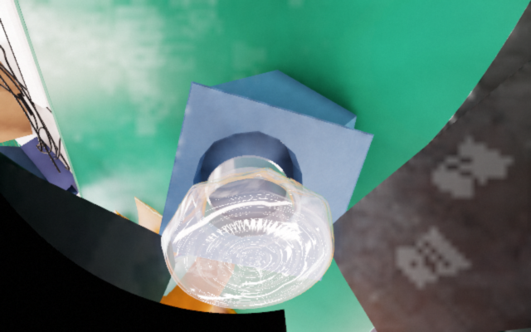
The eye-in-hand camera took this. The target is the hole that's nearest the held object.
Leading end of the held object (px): x=247, y=191
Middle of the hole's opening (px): x=249, y=186
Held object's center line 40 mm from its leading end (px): x=252, y=257
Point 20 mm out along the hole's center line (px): x=250, y=200
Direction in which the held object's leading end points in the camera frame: [-0.10, -0.51, 0.85]
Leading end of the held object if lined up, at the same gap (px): x=249, y=191
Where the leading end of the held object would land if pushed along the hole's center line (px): x=247, y=186
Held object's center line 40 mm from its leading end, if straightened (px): x=250, y=228

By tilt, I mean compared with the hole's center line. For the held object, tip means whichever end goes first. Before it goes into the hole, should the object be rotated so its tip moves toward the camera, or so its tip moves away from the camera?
It should be rotated so its tip moves away from the camera.

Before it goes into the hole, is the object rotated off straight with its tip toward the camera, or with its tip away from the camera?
It's rotated with its tip toward the camera.
